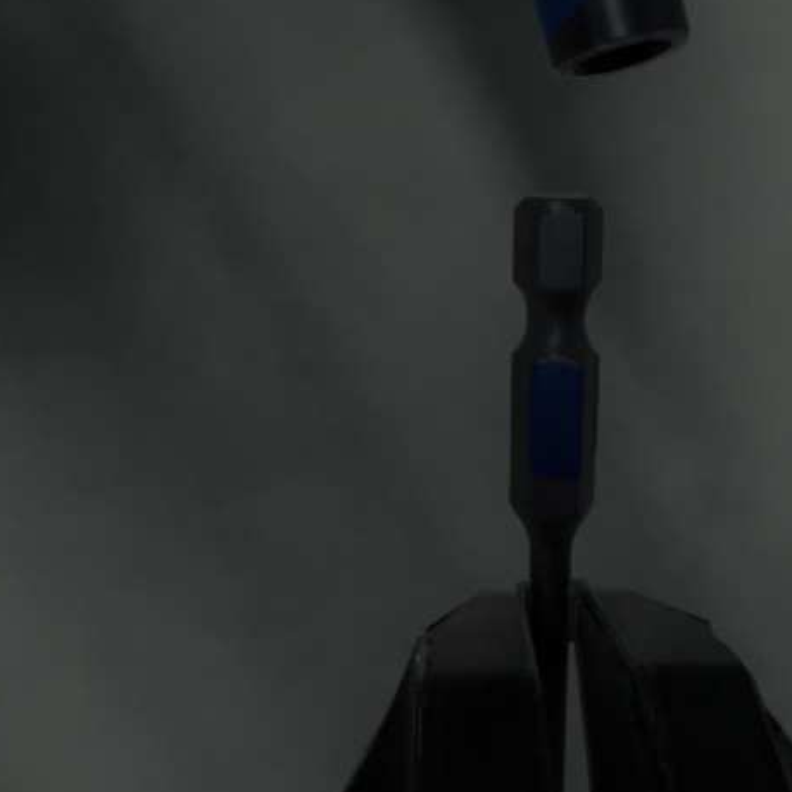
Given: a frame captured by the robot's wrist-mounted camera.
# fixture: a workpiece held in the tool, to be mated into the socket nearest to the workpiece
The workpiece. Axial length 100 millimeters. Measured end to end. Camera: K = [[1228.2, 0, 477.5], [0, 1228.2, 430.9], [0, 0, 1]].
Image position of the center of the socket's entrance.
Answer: x=621, y=58
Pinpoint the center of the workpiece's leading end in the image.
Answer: x=559, y=195
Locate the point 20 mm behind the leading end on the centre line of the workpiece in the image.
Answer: x=553, y=440
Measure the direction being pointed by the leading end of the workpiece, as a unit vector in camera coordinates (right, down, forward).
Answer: [0.01, -0.96, -0.27]
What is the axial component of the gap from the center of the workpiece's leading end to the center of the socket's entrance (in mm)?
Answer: 7.6 mm
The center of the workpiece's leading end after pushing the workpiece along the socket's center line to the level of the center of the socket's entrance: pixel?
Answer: x=535, y=99
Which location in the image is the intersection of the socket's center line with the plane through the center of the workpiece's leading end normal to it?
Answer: x=646, y=162
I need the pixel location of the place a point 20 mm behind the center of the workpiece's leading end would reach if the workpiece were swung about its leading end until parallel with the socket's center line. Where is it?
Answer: x=618, y=442
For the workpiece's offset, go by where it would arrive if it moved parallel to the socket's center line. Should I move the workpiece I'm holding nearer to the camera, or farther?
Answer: I should move it nearer.
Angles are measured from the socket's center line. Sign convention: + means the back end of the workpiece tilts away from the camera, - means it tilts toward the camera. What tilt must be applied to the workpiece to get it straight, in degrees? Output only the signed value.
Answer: -10.6
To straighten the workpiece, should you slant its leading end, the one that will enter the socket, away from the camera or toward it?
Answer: away
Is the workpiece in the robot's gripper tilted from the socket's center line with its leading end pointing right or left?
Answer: right
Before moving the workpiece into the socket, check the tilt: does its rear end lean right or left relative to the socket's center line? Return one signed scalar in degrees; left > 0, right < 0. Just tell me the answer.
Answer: 15.5
